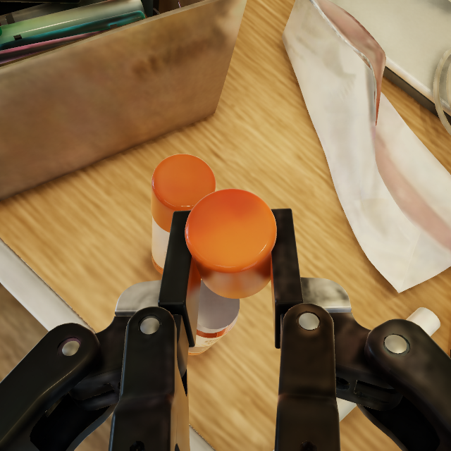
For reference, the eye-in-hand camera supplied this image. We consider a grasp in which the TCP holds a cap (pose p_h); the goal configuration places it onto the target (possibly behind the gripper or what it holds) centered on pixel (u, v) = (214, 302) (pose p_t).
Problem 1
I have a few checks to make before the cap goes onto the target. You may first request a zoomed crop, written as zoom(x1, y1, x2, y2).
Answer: zoom(150, 180, 310, 340)
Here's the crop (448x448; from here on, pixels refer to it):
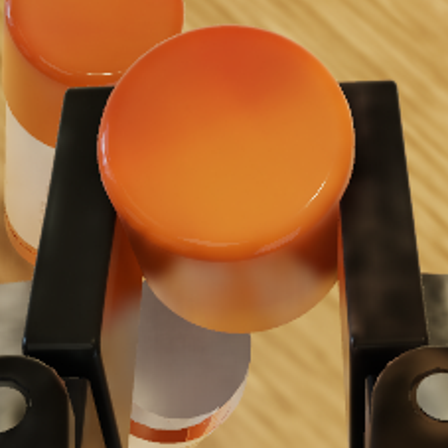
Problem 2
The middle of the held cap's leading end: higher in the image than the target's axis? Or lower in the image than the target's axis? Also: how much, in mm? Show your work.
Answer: Leading end at [242, 226], target at [179, 344]
Gap along the axis ≈ 36.3 mm
Pushed straight on, it lands at [196, 297]
Its miss has a component of 47.1 px up in the image
Scale that way ≈ 6.8 px/mm
Offset = 47.1 / 6.8 = 6.9 mm
Answer: Higher, 6.9 mm
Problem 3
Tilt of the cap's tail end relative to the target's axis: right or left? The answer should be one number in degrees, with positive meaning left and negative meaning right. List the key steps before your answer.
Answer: Leading end at [242, 226]
20 mm back along its center line: [230, 162]
If it were straight, that would be at [277, 172]
The difference has a component of 45.0 px left
At about 9.3 px/mm, that's 45.0 / 9.3 = 4.8 mm
Its tail end leans asin(4.8 / 20) = 14° that way, so its leading end points right
Answer: 14
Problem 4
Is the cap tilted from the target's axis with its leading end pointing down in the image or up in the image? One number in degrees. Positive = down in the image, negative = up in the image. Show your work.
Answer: Leading end at [242, 226]
20 mm back along its center line: [230, 162]
If it were straight, that would be at [277, 172]
The difference has a component of 9.2 px up in the image
At about 8.92 px/mm, that's 9.2 / 8.92 = 1.0 mm
Its tail end leans asin(1.0 / 20) = 3° that way, so its leading end points down in the image
Answer: 3
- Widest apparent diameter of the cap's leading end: 221 px
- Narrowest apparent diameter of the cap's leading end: 207 px
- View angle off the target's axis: 14°
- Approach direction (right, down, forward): [-0.16, 0.36, 0.92]
